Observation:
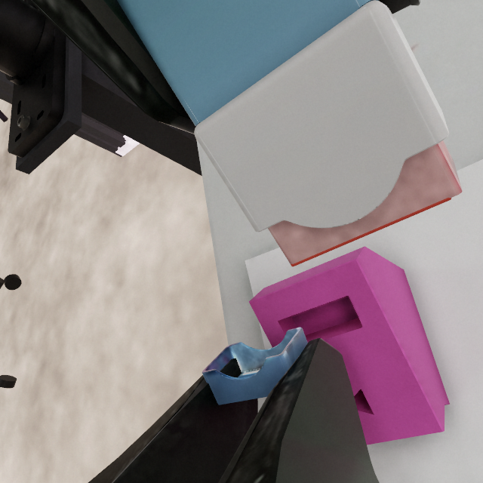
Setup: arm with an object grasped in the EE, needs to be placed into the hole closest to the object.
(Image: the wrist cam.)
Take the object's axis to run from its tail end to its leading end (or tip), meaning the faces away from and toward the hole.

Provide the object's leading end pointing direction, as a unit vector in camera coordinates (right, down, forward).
[0.42, -0.24, 0.88]
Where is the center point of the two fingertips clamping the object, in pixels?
(261, 348)
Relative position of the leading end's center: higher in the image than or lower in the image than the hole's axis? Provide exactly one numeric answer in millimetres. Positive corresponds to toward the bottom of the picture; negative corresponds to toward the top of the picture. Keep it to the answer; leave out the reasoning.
0.0
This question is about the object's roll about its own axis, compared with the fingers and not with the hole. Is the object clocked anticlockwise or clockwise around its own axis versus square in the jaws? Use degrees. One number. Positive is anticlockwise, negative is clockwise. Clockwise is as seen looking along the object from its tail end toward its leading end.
0
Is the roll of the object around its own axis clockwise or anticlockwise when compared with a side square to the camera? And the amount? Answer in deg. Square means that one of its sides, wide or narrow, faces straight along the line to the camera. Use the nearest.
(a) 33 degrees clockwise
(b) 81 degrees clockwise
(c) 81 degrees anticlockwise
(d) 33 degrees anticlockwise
a
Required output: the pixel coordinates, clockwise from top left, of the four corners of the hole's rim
(277, 320), (348, 295), (364, 326), (292, 349)
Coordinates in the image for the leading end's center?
(270, 351)
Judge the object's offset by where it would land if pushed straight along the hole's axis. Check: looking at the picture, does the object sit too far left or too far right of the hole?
Too far left
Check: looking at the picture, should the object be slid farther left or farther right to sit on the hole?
Farther right
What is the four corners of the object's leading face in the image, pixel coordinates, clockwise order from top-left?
(228, 344), (303, 325), (317, 359), (241, 375)
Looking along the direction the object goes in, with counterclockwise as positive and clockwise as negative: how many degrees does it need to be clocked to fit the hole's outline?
4°
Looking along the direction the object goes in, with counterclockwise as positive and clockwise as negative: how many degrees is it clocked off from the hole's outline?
-4°
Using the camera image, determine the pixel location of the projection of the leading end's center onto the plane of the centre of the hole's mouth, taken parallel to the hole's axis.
(295, 319)
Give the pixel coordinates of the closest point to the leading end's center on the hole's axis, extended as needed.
(297, 357)
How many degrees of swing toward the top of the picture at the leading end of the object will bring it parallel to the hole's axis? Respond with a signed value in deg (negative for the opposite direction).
0
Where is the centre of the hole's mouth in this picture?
(319, 323)
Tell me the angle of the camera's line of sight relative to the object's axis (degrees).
35 degrees
